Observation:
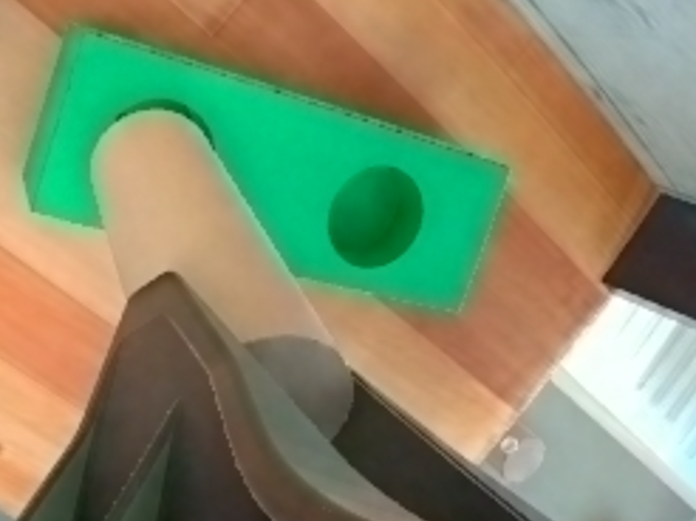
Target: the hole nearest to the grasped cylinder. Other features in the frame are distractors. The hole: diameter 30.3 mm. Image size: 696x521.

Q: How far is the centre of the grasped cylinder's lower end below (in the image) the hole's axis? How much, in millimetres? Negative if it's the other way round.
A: -0.4
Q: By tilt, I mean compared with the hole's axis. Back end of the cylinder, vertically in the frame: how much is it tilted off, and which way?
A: 11.6°, down
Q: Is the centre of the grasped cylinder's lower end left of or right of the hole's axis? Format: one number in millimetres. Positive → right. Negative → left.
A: -4.0
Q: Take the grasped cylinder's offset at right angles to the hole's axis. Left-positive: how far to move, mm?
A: -4.0 mm
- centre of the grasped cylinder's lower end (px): (151, 167)
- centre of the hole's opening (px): (157, 157)
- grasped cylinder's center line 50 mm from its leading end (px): (200, 276)
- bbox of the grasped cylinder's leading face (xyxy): [90, 109, 210, 221]
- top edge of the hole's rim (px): (156, 98)
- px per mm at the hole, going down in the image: 3.8
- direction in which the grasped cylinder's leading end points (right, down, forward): [-0.26, -0.37, 0.89]
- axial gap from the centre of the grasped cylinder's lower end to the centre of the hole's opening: 11.5 mm
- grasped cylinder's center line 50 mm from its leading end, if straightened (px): (206, 227)
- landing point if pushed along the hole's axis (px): (142, 157)
